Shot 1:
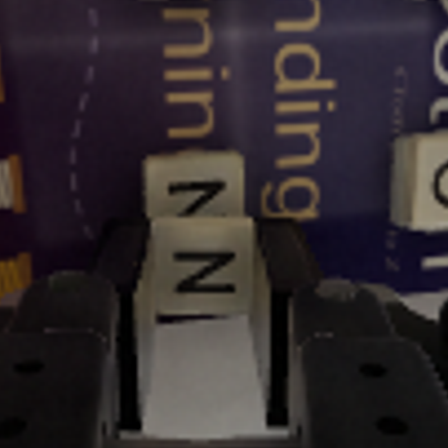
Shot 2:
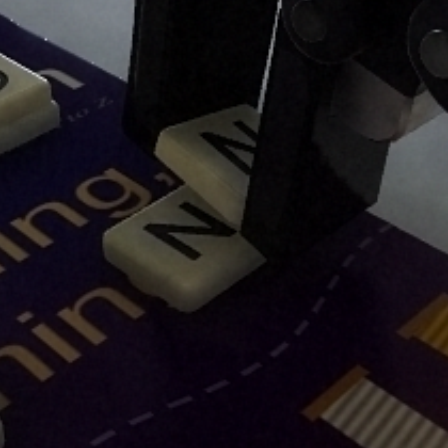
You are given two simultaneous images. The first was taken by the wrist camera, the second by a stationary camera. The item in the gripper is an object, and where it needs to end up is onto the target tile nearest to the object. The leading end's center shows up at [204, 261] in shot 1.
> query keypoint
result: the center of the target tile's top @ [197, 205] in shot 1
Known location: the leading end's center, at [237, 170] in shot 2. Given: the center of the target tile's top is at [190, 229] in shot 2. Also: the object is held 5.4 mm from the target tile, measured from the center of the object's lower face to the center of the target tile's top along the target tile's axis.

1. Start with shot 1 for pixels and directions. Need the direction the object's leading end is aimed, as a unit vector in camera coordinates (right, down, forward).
[-0.05, -0.45, 0.89]
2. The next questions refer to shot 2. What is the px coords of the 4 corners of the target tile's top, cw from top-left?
[96, 232], [193, 175], [283, 226], [186, 292]
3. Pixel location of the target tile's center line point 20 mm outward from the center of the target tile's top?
[184, 112]
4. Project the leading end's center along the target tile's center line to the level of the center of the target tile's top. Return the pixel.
[238, 200]
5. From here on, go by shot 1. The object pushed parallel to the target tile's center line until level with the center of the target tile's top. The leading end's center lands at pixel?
[198, 253]
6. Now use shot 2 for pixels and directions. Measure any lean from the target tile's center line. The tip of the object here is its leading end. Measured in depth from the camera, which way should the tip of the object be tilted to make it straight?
Toward the camera
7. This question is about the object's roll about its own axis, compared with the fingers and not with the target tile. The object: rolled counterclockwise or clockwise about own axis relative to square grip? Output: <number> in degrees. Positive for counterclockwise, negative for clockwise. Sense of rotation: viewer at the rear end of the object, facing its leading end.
1
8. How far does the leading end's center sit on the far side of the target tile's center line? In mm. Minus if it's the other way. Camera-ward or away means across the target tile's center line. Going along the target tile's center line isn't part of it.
6
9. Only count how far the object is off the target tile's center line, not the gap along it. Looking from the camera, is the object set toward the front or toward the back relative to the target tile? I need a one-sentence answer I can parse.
It is set toward the back.
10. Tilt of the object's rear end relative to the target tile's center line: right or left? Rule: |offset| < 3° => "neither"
right
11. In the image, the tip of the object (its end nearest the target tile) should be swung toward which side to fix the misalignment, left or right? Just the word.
right
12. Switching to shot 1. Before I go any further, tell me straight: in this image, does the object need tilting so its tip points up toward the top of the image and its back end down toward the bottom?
No
